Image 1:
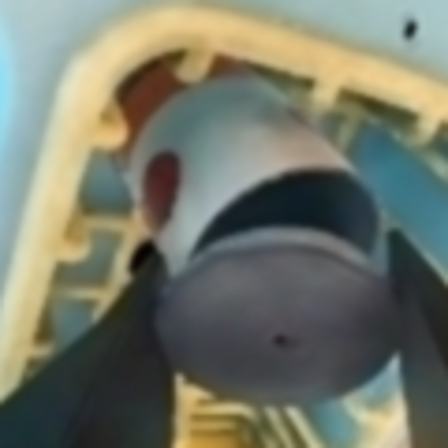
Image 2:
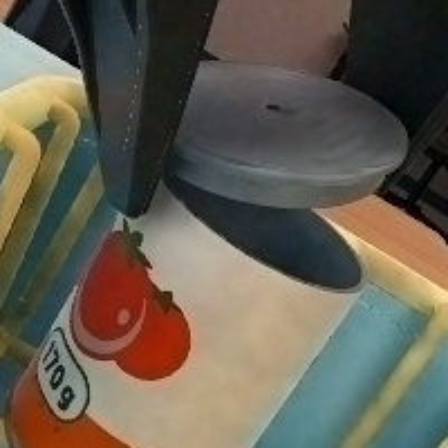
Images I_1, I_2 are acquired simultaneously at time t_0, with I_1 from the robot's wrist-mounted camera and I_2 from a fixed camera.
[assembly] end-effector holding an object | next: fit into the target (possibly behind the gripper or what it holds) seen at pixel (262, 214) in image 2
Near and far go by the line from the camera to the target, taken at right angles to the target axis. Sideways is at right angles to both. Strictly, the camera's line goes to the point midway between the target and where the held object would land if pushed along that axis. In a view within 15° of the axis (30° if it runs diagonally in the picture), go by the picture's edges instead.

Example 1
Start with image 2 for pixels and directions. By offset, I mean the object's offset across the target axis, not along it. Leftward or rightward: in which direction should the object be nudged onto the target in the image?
Rightward
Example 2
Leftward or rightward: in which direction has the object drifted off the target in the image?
Leftward
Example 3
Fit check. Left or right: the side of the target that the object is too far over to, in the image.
Left
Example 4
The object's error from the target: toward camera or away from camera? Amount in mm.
Toward camera, 4 mm.
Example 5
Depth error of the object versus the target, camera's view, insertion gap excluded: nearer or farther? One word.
nearer
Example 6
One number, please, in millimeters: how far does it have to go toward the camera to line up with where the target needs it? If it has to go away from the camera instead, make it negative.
-4 mm
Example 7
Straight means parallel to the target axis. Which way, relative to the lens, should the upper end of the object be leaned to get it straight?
Away from the lens
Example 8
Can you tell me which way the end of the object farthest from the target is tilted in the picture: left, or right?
Left
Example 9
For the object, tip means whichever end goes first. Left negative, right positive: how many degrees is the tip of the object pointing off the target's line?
19.4°
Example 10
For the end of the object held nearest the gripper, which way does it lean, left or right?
left
